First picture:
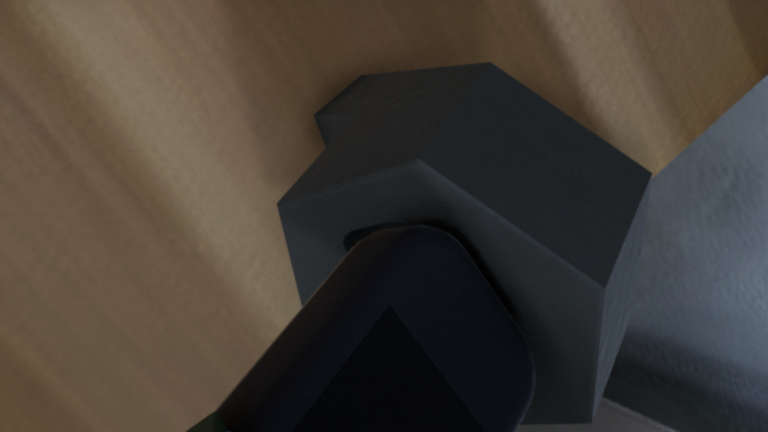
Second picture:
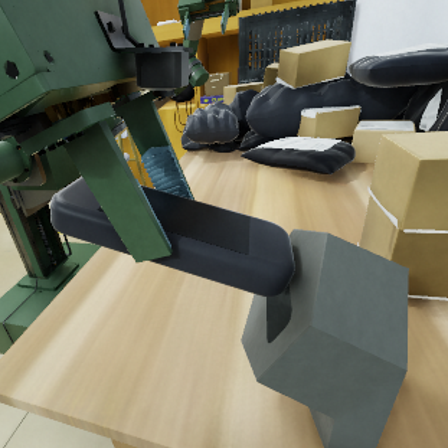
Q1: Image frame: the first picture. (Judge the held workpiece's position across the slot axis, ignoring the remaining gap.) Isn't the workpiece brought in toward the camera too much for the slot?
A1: Yes
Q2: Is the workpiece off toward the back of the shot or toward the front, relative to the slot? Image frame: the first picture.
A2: Toward the front
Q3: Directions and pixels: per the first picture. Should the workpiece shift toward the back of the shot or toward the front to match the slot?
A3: Toward the back
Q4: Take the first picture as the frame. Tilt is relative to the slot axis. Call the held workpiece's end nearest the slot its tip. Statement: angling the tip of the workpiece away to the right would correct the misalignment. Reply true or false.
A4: false
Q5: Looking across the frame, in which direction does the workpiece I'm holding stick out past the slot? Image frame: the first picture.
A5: To the right.
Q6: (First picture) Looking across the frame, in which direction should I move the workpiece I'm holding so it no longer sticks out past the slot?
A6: To the left.
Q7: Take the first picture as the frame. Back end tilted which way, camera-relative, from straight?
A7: Away from the camera.
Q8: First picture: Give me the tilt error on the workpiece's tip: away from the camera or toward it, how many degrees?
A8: Toward the camera, 8°
